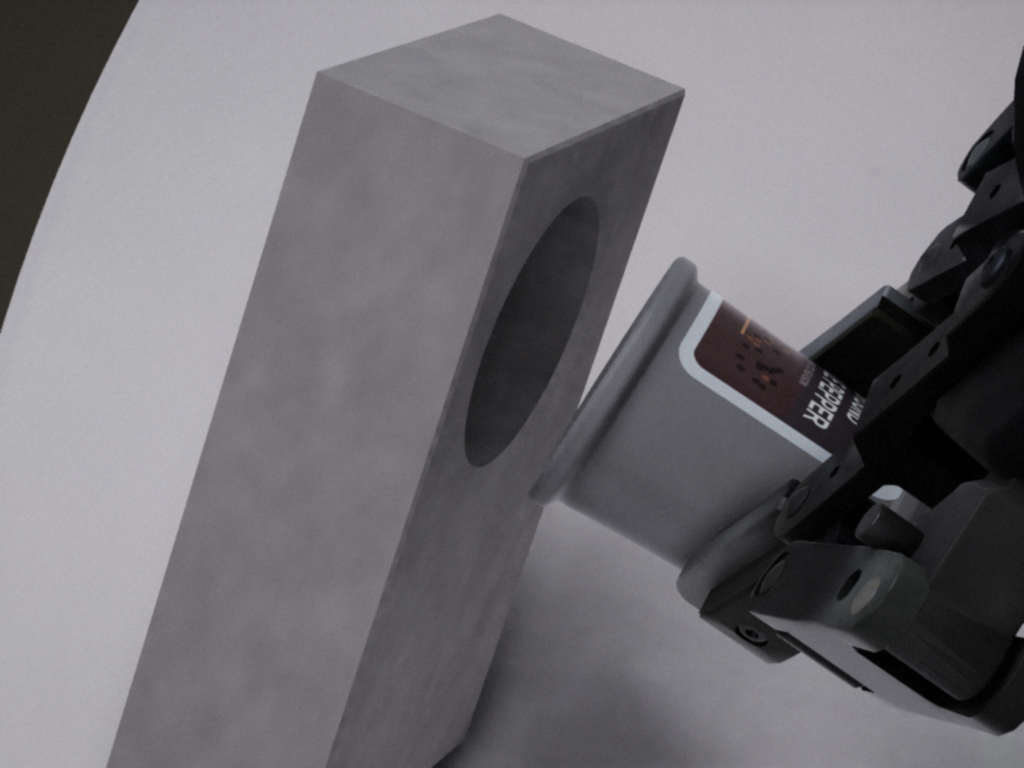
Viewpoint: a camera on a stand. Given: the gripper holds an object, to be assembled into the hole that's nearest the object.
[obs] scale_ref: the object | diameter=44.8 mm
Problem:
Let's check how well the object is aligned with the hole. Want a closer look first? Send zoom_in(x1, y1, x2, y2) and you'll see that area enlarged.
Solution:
zoom_in(260, 110, 770, 620)
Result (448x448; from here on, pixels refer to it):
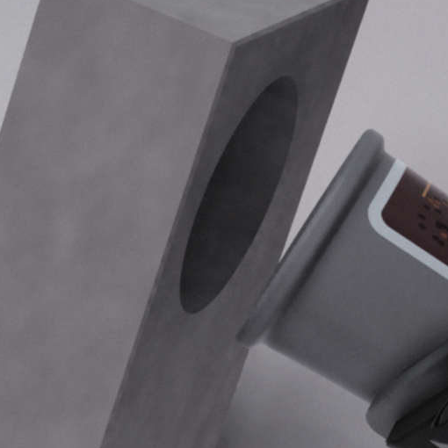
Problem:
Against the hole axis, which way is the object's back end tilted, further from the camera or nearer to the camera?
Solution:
further
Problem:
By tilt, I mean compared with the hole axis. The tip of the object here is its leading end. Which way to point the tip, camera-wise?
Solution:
Away from the camera.
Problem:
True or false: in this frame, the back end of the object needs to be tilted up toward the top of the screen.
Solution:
True
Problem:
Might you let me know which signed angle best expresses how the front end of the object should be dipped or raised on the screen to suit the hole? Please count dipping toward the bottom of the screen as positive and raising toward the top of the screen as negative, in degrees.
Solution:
+10°
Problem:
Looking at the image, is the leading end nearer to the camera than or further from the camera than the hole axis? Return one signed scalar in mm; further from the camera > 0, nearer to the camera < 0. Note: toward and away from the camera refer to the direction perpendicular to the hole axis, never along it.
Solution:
2.5
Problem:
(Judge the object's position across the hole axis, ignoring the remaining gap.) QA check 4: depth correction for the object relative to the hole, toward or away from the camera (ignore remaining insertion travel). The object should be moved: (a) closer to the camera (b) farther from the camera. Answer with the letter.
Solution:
a
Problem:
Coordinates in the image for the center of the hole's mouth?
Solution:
[240, 195]
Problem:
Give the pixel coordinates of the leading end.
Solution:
[298, 231]
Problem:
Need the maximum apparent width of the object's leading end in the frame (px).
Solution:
251
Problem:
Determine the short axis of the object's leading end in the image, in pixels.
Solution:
7
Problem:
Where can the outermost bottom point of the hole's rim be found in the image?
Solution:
[188, 313]
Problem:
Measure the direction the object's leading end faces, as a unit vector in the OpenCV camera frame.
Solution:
[-0.84, -0.55, 0.00]
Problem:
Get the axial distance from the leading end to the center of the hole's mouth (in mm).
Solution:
11.9
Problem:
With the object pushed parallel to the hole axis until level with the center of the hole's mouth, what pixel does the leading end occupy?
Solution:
[239, 205]
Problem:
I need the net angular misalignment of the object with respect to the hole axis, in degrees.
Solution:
18
